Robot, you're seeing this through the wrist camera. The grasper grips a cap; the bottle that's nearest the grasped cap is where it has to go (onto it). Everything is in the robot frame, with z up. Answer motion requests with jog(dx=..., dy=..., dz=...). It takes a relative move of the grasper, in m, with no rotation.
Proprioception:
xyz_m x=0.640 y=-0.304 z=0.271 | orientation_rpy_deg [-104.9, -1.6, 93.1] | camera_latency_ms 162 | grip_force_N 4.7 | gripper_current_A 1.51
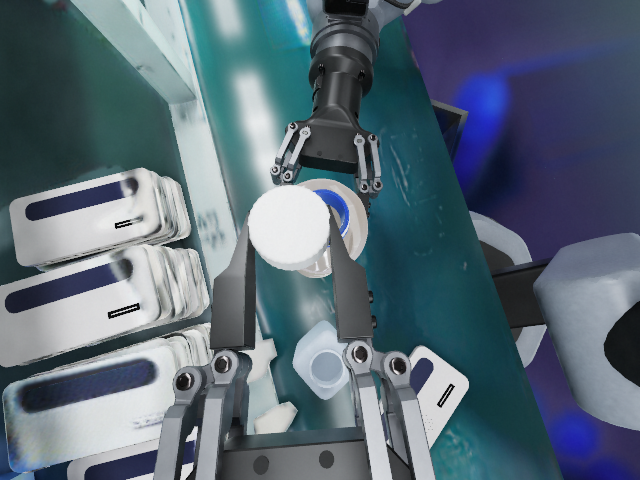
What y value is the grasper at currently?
-0.304
